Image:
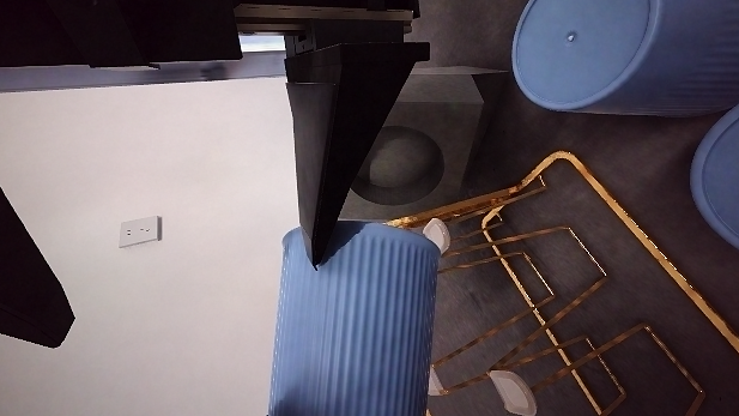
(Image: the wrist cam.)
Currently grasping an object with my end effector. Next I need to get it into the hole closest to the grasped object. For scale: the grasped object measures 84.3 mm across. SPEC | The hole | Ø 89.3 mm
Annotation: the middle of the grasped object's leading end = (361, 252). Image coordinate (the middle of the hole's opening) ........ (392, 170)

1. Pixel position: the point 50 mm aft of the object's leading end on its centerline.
(352, 356)
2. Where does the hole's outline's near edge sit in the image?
(395, 125)
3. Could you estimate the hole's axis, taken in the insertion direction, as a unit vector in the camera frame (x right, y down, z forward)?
[0.05, -0.71, 0.70]
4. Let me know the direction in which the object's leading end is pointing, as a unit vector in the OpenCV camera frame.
[0.08, -0.88, 0.47]
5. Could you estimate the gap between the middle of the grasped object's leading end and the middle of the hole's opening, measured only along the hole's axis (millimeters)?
109.8 mm
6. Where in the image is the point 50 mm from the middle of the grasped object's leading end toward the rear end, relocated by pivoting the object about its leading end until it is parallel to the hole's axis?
(353, 350)
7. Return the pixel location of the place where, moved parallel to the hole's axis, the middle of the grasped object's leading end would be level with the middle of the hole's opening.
(370, 138)
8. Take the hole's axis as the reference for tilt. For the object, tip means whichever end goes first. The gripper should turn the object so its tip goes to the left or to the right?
So the tip goes to the left.
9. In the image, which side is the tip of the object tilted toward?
Right
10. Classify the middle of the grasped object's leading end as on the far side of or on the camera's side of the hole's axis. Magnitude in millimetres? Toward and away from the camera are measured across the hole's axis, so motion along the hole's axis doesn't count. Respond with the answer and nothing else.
camera's side, 32.7 mm
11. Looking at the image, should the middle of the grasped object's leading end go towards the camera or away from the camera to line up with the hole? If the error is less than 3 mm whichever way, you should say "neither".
away
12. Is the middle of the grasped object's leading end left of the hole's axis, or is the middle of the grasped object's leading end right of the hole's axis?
left
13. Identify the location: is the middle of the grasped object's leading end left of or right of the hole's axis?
left
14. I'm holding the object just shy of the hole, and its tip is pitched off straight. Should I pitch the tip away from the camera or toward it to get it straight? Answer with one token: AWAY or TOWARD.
AWAY
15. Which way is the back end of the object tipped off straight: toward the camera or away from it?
The back end is tipped away from the camera.
